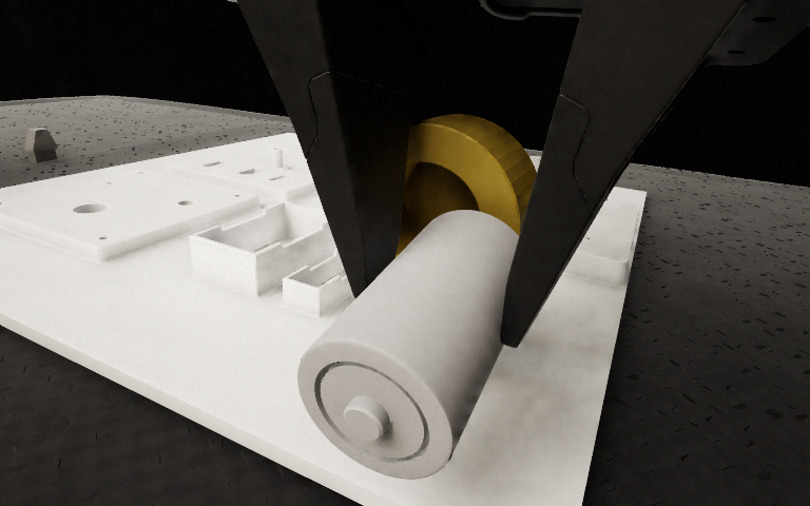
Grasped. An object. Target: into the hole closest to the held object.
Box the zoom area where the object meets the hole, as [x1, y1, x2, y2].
[280, 70, 660, 450]
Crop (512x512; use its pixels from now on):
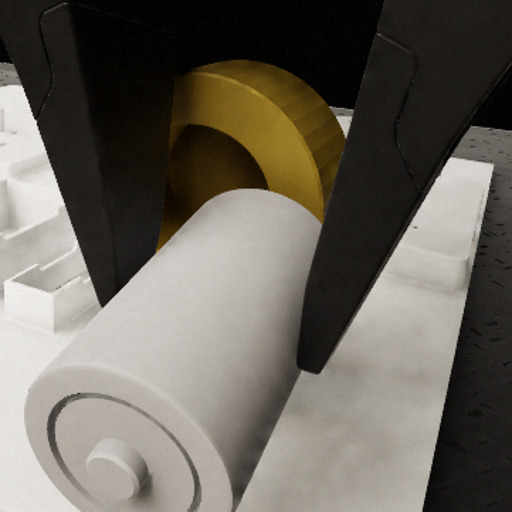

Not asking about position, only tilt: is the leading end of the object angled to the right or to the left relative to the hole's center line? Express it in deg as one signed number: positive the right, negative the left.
-1

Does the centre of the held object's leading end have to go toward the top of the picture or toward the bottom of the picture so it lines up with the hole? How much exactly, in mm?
8.7 mm up

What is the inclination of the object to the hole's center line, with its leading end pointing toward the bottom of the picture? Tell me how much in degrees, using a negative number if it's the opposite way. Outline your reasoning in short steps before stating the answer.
Leading end at [261, 261]
50 mm back along its center line: [148, 423]
If it were straight, that would be at [143, 382]
The difference has a component of 41.9 px toward the bottom of the picture
At about 5.88 px/mm, that's 41.9 / 5.88 = 7.1 mm
Its tail end leans asin(7.1 / 50) = 8° that way, so its leading end points toward the top of the picture
=> -8
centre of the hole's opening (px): [195, 203]
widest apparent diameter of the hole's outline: 159 px
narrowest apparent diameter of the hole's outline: 138 px
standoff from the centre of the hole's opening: 4.1 mm
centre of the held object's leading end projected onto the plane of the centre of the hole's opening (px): [267, 254]
